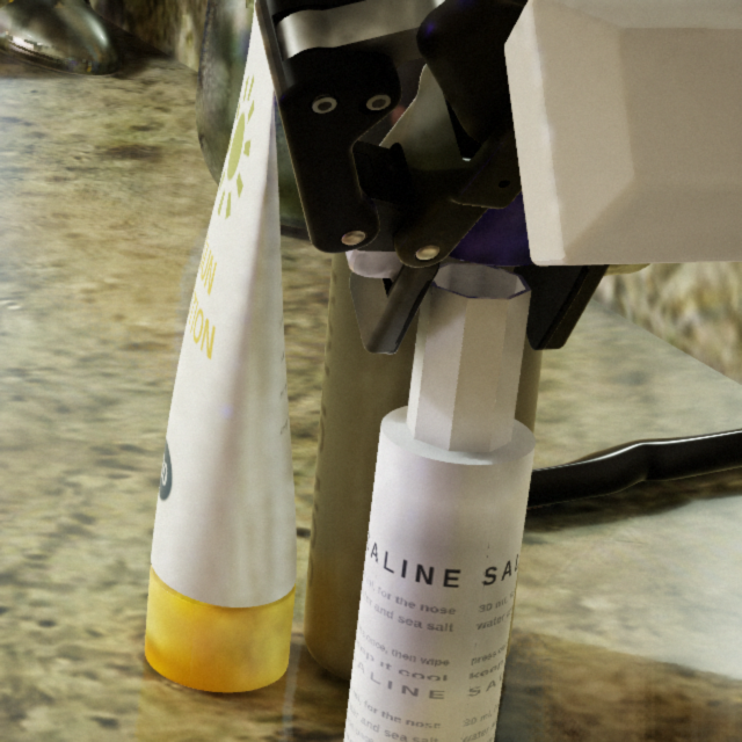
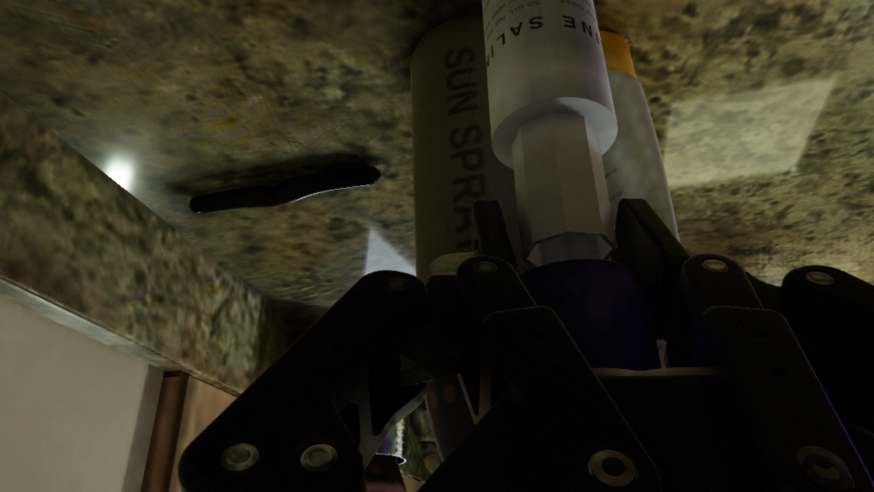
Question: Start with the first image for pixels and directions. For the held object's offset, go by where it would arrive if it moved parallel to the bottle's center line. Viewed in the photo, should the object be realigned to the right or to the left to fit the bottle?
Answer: Right
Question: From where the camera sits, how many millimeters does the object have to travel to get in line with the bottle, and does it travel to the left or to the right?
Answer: 0.8 mm, to the right
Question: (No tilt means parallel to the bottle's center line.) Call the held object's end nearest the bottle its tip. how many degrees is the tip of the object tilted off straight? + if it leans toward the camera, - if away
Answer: -3.6°
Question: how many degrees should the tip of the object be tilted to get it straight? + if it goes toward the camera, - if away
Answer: +3.6°
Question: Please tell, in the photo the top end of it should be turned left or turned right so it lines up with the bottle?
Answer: left
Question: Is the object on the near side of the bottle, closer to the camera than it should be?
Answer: No
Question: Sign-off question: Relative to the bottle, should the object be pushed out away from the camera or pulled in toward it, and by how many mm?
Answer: In toward the camera, 1.9 mm
